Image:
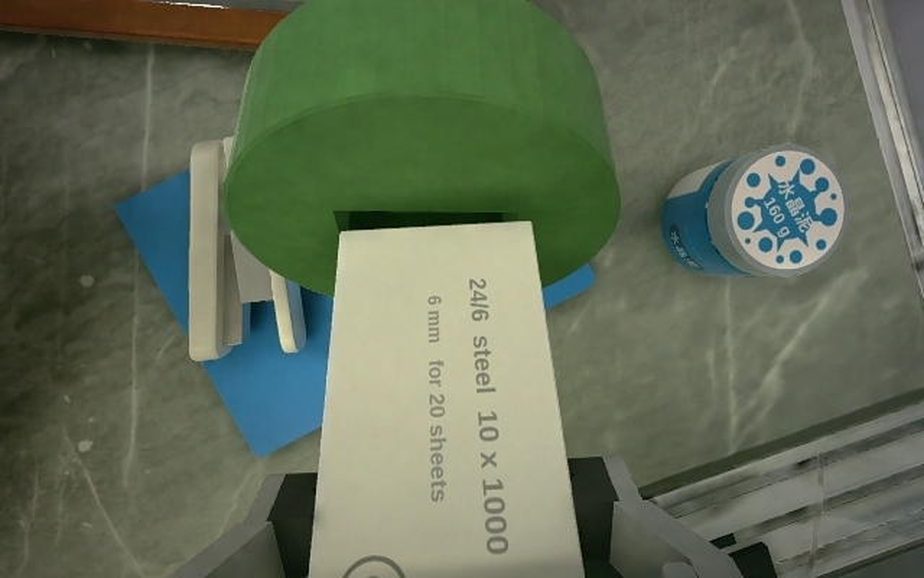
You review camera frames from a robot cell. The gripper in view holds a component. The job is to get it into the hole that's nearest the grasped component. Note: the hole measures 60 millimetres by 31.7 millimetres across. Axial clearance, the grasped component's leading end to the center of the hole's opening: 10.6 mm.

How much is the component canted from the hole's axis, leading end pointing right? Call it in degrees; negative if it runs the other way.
-1

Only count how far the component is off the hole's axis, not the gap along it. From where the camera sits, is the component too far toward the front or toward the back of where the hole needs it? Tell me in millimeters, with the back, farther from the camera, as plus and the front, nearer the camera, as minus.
-6.9 mm

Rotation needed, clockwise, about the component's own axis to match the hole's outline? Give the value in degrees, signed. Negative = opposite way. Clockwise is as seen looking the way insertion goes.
5

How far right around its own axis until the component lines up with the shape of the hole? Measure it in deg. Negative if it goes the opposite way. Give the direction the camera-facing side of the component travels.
5

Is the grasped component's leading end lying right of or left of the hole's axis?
Right

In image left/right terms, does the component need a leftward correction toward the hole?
Yes

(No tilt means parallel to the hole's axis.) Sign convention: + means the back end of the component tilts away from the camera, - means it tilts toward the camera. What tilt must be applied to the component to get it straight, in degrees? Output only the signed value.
+6

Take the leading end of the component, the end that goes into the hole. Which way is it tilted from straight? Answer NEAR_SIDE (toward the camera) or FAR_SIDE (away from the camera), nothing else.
FAR_SIDE
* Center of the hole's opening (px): [426, 237]
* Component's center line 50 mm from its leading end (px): [443, 400]
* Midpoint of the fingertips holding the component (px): [446, 481]
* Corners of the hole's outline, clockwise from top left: [332, 210], [519, 212], [505, 259], [346, 258]
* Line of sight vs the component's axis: 55 degrees
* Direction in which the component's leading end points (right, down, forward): [-0.05, -0.85, 0.52]
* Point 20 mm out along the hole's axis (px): [426, 288]
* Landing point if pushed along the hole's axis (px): [438, 226]
